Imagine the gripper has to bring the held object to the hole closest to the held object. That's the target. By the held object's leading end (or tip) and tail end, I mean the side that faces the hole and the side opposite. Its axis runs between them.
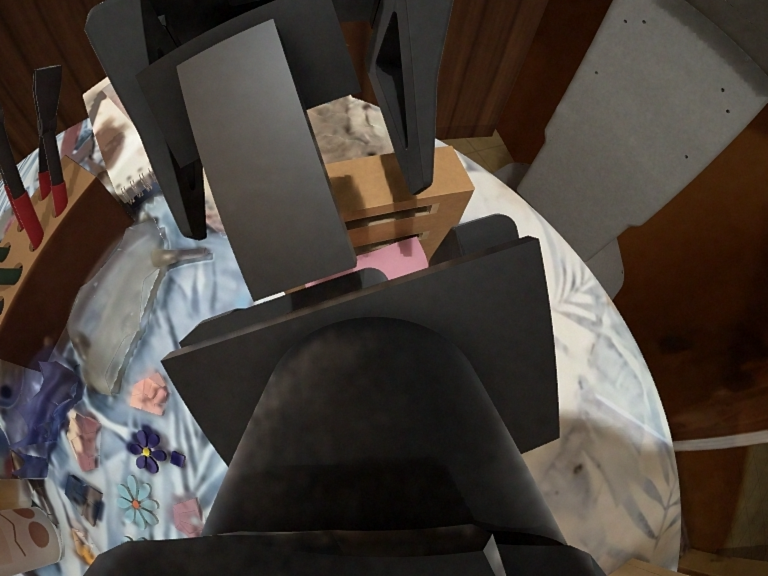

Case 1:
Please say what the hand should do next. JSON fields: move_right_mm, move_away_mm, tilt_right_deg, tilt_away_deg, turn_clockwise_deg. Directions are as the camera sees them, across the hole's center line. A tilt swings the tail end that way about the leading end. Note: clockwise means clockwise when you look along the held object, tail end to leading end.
{"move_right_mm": 1.7, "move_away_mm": -1.7, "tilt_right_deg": 0, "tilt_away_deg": 0, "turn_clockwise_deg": 14}
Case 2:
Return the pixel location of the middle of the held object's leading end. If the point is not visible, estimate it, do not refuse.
(359, 255)
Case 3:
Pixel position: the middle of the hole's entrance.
(360, 249)
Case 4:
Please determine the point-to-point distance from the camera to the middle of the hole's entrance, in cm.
19.1 cm
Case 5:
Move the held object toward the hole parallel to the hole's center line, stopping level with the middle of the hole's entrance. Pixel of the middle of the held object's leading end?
(357, 251)
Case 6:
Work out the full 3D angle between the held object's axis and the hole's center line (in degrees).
0.3
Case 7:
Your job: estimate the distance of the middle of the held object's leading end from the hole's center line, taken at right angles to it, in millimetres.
2.3
